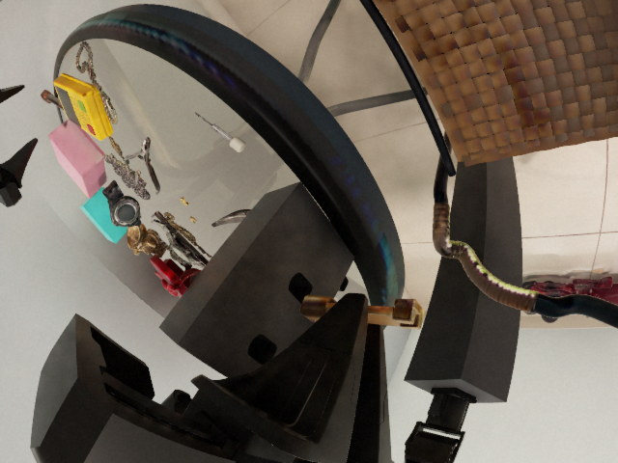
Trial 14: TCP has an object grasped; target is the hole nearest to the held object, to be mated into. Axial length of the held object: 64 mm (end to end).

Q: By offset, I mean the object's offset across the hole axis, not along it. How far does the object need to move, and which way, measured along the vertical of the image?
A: 11.5 mm toward the top
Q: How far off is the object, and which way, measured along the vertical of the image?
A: 11.5 mm toward the bottom
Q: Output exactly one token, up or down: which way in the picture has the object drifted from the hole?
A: down
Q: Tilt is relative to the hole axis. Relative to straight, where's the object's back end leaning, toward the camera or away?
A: It's leaning away from the camera.
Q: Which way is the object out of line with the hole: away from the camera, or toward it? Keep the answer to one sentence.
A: It is out of line toward the camera.
